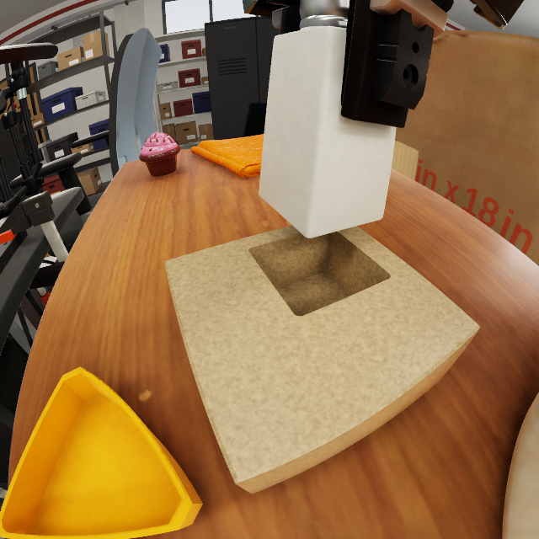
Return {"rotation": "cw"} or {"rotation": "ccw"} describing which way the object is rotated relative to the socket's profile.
{"rotation": "ccw"}
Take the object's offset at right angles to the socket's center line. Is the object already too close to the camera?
No
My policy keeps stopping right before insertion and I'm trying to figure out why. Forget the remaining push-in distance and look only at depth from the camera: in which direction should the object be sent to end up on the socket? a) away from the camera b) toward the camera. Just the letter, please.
b
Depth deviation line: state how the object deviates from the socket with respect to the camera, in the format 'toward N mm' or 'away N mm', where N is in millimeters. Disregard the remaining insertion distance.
away 18.7 mm
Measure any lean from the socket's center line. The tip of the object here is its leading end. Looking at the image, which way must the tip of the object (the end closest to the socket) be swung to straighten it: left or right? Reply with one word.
right
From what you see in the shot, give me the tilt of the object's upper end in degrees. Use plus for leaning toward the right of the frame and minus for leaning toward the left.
4°
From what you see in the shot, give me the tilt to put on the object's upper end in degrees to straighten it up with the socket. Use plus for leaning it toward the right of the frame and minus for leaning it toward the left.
-4°
